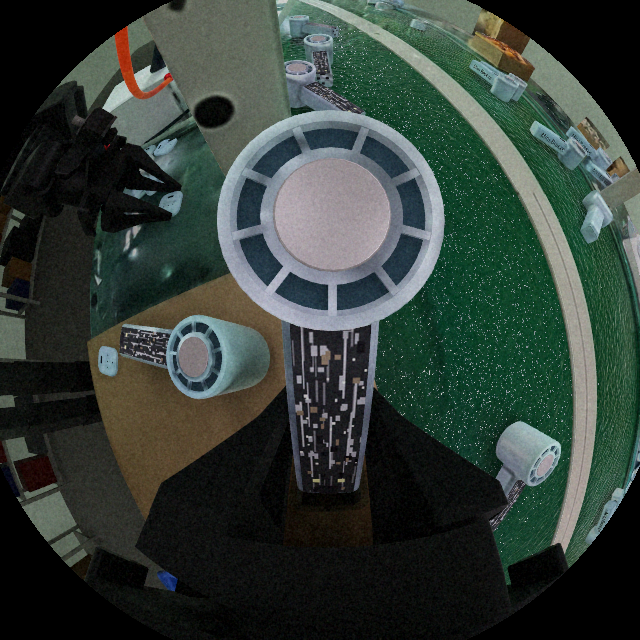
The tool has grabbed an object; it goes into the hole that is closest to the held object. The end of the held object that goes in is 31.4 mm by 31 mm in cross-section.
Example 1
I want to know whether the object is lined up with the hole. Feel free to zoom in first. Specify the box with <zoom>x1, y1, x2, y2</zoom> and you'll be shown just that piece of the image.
<zoom>170, 270, 500, 600</zoom>
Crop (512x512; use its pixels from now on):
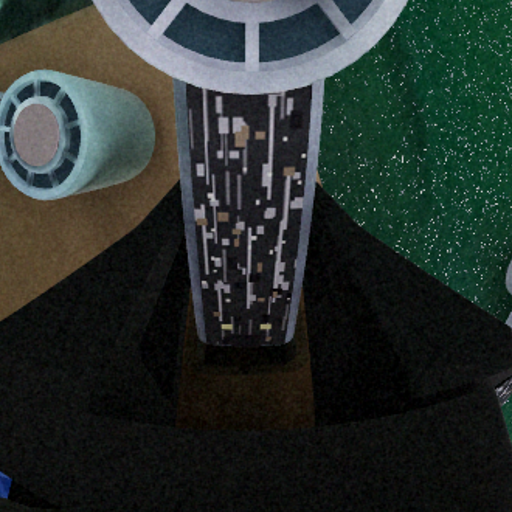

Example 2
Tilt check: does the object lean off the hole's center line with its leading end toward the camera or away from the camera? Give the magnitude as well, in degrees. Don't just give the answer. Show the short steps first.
Leading end at (245, 311)
50 mm back along its center line: (247, 197)
If it were straight, that would be at (245, 190)
The difference has a component of 6.6 px toward the camera
At about 1.86 px/mm, that's 6.6 / 1.86 = 3.5 mm
Its tail end leans asin(3.5 / 50) = 4° that way, so its leading end points away from the camera
Answer: away, 4°

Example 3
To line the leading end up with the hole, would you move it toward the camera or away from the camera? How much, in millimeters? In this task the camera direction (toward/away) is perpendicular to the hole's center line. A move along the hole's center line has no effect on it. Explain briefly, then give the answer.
Leading end at (245, 311), hole at (246, 329)
Gap along the axis ≈ 10.7 mm
Pushed straight in, it lands at (245, 329)
Its miss has a component of 0.1 px toward the camera
Scale that way ≈ 2.02 px/mm
Offset = 0.1 / 2.02 = 0.0 mm
Answer: 0.0 mm

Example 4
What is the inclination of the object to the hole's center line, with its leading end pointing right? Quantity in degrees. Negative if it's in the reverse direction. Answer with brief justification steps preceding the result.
Leading end at (245, 311)
50 mm back along its center line: (247, 197)
If it were straight, that would be at (245, 190)
The difference has a component of 1.5 px right
At about 3.69 px/mm, that's 1.5 / 3.69 = 0.4 mm
Its tail end leans asin(0.4 / 50) = 0° that way
Answer: 0

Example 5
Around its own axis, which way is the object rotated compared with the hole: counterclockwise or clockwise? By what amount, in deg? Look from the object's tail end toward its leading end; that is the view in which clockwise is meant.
clockwise, 1°

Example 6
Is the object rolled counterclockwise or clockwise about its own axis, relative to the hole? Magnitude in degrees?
clockwise, 1°

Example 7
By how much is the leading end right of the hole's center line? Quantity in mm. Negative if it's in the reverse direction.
-0.2

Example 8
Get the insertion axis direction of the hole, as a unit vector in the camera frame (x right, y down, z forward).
[0.02, 0.97, 0.22]

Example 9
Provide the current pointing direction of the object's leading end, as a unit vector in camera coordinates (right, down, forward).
[0.01, 0.96, 0.29]

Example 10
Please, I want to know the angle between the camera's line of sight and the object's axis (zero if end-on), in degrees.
37°

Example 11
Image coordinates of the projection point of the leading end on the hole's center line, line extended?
(246, 311)

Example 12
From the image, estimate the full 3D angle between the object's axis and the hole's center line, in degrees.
4°
